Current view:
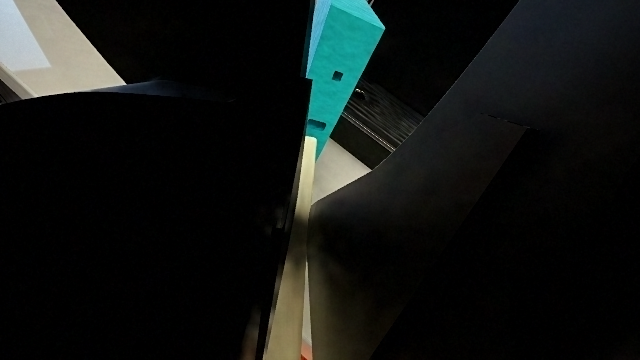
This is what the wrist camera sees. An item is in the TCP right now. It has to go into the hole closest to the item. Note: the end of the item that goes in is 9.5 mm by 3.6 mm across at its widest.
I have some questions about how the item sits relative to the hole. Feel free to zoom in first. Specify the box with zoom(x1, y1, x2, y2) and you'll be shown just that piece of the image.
zoom(260, 100, 360, 200)
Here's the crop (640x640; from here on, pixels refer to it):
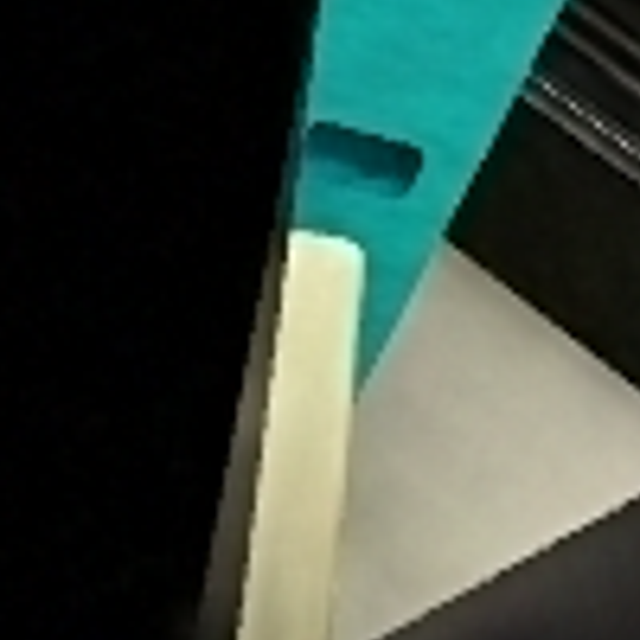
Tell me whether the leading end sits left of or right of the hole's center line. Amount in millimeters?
Left, 5 mm
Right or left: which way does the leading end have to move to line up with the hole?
Right
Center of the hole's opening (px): [359, 161]
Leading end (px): [319, 242]
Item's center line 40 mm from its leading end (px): [281, 566]
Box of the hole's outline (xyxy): [296, 122, 423, 198]
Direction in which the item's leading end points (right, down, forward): [0.05, -0.80, 0.60]
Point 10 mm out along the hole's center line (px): [364, 222]
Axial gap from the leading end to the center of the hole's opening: 13 mm
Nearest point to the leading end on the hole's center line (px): [365, 241]
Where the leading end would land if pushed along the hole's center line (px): [315, 162]
